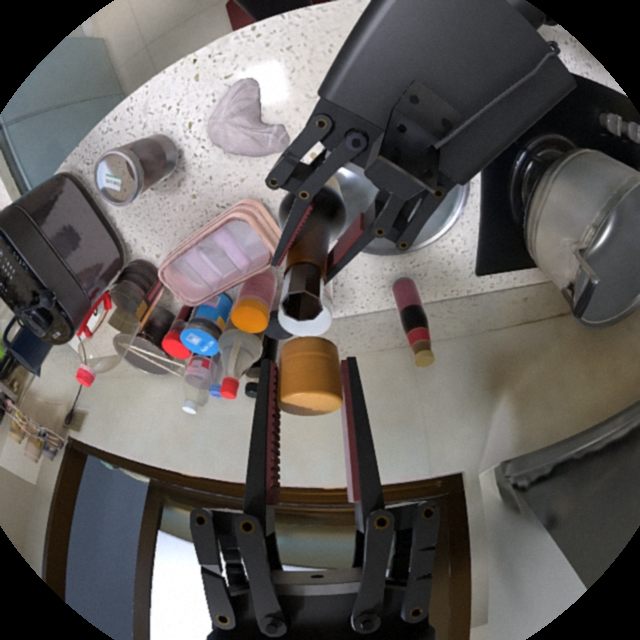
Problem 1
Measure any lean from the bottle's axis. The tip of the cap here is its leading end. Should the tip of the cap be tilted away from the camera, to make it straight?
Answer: Yes

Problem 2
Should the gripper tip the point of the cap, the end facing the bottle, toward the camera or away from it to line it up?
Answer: Away from it

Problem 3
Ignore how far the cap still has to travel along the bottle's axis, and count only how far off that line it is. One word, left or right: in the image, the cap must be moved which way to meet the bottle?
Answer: left

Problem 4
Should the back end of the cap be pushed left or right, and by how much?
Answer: Left, 5°

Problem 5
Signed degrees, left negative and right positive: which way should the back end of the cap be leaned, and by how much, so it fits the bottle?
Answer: -5°

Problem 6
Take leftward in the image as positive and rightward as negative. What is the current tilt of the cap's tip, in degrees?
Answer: 5°

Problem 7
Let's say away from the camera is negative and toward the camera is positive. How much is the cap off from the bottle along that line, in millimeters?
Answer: -1.8 mm

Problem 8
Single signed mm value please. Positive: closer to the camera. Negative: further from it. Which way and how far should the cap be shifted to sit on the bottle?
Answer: 1.8
